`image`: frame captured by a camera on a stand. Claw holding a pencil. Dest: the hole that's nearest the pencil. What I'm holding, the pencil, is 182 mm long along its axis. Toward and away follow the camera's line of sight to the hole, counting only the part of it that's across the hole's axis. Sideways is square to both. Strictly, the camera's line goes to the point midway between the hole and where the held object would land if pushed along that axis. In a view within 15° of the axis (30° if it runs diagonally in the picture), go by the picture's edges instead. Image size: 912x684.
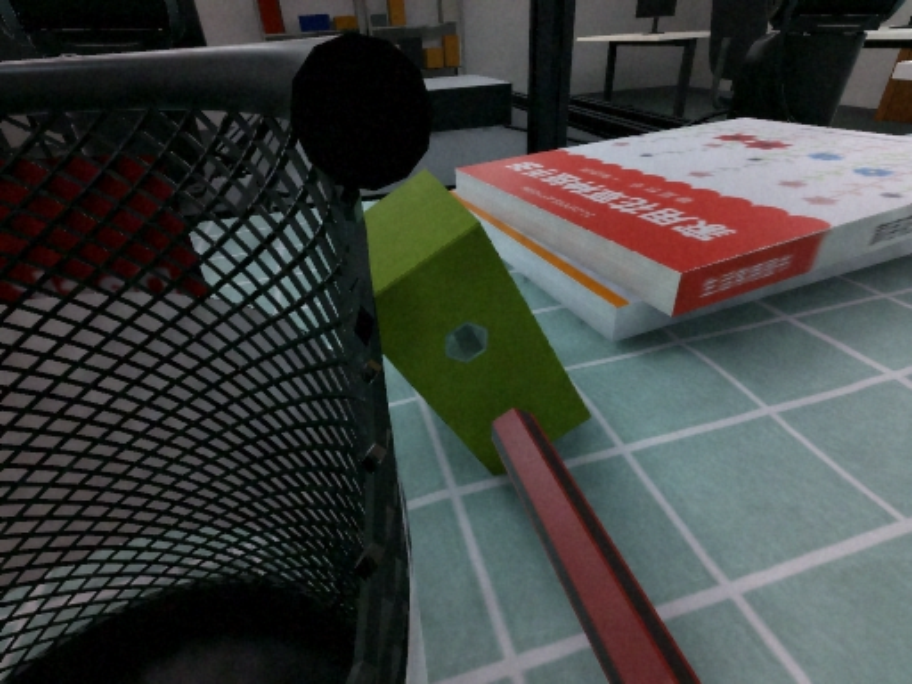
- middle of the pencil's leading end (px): (511, 426)
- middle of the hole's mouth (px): (466, 342)
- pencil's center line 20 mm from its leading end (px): (567, 527)
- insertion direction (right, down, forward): [-0.27, -0.51, 0.81]
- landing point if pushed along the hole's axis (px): (468, 348)
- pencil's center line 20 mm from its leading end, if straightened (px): (568, 527)

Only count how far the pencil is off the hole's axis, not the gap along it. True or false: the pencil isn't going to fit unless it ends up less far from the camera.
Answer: True

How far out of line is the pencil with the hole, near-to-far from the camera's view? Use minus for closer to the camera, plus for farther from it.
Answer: +1.5 mm
